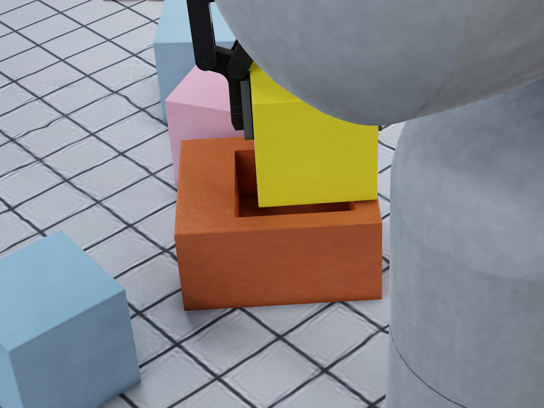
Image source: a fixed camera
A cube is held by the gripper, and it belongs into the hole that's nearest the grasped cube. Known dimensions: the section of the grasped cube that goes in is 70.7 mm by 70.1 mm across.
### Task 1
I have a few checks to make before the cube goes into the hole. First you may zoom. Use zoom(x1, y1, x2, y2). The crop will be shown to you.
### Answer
zoom(200, 30, 460, 290)
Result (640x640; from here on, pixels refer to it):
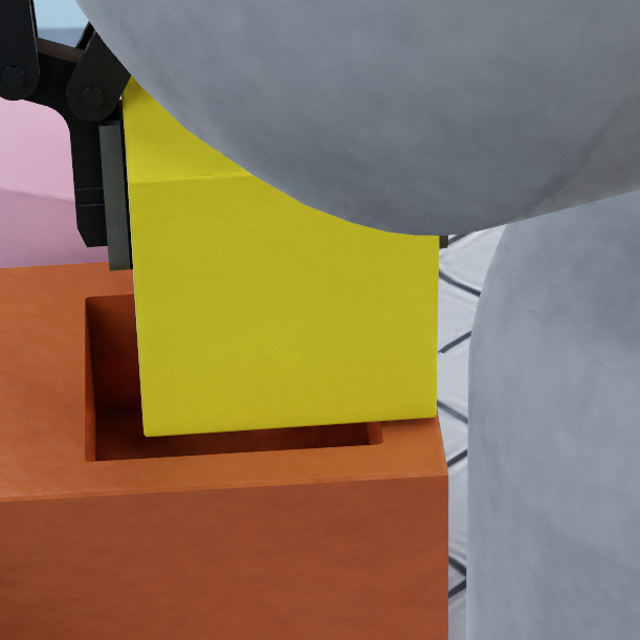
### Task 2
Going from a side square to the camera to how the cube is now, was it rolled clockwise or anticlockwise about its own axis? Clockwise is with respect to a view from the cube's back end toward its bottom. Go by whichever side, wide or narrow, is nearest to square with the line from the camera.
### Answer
Anticlockwise
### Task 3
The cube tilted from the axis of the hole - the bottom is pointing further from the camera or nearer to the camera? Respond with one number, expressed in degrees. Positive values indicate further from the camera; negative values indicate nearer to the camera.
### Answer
-0.6
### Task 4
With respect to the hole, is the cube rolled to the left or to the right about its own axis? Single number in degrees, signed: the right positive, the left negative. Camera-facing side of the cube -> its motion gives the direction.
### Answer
1.4
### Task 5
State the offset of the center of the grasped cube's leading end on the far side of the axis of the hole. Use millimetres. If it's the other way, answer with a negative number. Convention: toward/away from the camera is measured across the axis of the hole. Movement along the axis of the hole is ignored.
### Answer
6.2
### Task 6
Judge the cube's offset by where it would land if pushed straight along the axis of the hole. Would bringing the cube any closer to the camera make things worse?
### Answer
No
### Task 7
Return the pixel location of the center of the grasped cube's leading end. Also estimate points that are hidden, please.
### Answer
[279, 347]
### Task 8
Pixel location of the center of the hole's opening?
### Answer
[228, 367]
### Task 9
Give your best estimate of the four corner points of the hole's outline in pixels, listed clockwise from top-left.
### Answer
[85, 297], [360, 280], [384, 444], [84, 462]
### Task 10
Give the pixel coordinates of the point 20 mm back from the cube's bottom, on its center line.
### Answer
[277, 280]
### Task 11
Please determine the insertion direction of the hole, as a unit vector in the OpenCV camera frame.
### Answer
[0.06, 0.80, 0.59]
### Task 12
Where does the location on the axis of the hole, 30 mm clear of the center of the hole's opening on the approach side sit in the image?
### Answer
[222, 266]
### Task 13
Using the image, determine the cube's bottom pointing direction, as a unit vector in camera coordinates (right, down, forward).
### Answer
[0.05, 0.81, 0.59]
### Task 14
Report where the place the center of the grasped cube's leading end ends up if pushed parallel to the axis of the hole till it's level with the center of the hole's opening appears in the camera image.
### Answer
[279, 350]
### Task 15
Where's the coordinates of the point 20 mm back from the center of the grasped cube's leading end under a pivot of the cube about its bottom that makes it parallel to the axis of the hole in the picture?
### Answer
[276, 280]
